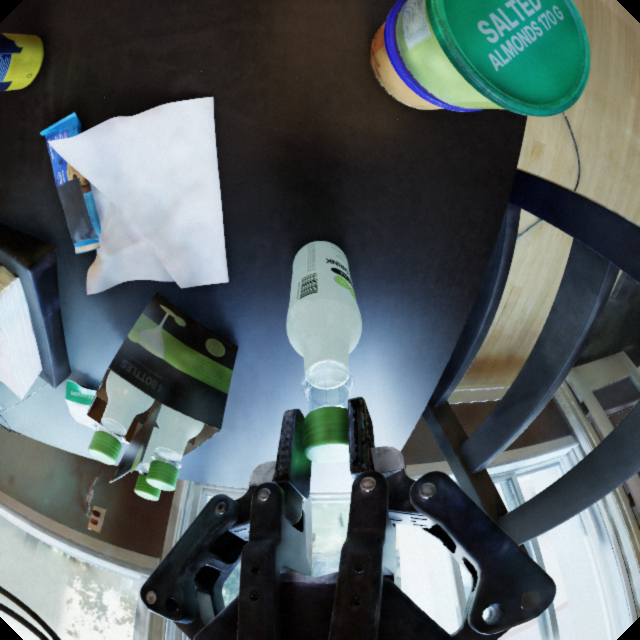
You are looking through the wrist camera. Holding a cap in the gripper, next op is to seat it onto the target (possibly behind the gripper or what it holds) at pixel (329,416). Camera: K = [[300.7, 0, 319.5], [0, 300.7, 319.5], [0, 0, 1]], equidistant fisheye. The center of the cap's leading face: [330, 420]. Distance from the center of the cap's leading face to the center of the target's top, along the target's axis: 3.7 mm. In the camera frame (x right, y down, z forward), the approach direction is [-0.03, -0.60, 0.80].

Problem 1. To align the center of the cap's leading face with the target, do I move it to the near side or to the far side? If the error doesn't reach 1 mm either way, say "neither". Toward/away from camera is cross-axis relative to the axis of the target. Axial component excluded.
far side

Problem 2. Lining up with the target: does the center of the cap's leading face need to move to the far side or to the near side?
far side

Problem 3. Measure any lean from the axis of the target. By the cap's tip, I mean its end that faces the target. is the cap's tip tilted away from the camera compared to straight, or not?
no

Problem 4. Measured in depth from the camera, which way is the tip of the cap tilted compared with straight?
Toward the camera

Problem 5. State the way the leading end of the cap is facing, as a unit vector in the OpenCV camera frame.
[-0.01, -0.65, 0.76]

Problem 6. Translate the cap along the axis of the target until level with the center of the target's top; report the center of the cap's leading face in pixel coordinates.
[330, 413]

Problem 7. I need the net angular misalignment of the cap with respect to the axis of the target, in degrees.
4
